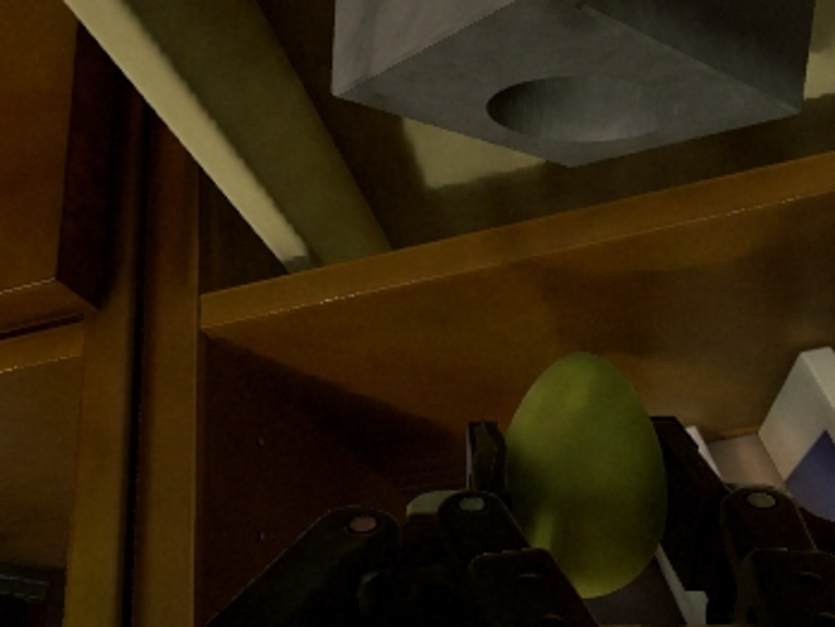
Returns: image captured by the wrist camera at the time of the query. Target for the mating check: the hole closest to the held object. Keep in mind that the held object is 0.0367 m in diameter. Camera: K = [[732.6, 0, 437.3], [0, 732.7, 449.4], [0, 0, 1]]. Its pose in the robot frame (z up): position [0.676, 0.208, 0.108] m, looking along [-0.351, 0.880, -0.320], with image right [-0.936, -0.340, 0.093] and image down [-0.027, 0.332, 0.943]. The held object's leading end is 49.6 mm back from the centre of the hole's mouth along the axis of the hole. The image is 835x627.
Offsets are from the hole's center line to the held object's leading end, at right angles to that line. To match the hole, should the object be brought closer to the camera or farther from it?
Closer
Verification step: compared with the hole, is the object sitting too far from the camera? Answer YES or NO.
YES
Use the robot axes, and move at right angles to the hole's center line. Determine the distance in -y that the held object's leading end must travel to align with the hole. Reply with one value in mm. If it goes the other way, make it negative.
+3.1
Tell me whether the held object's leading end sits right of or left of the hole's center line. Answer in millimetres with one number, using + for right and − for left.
+5.5
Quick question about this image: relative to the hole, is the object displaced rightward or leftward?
It's displaced rightward.
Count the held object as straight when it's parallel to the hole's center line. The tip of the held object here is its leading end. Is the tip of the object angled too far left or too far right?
Too far left
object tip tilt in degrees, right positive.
-4
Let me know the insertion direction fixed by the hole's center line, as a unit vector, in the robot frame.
[0.00, -0.46, -0.89]
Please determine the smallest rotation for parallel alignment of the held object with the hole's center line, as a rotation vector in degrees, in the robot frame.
[-18, -6, 3]
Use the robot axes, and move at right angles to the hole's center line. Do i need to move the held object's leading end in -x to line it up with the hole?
No
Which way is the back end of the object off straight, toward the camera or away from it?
Toward the camera, by 19°.
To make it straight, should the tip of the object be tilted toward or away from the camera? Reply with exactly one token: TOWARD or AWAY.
TOWARD
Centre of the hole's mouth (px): [579, 112]
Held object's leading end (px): [582, 354]
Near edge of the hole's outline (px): [581, 76]
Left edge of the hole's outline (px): [486, 111]
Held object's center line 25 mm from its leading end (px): [580, 462]
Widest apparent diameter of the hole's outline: 191 px
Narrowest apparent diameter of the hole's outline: 65 px
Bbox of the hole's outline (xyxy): [486, 76, 677, 141]
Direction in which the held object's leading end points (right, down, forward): [0.06, -0.97, 0.21]
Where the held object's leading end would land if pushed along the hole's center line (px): [604, 124]
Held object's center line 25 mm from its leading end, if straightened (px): [571, 463]
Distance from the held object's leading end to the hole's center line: 9.2 mm
